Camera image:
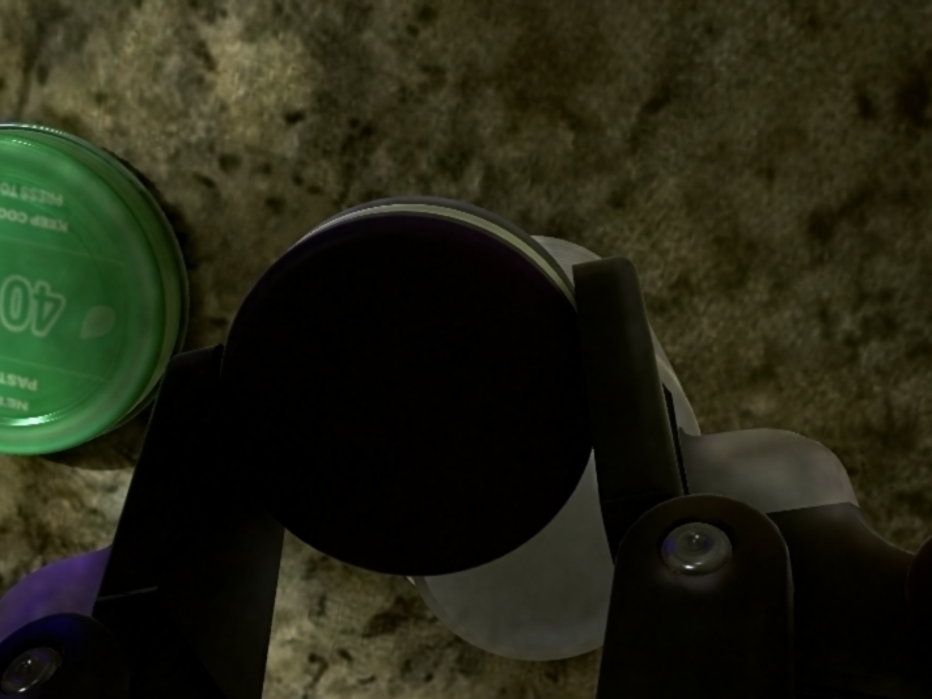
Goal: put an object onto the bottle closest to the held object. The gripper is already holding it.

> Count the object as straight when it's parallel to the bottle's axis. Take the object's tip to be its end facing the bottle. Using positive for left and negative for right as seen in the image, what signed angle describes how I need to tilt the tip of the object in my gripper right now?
2°
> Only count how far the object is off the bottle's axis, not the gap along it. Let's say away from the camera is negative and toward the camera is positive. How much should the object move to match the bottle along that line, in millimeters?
-24.3 mm
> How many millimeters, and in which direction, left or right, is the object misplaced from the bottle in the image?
16.2 mm, left
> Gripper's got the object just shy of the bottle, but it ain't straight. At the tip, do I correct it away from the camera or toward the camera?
Away
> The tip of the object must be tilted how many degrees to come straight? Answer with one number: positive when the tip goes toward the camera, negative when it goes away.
-3°
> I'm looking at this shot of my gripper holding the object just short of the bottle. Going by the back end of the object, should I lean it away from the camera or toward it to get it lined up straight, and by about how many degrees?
Toward the camera, 3°
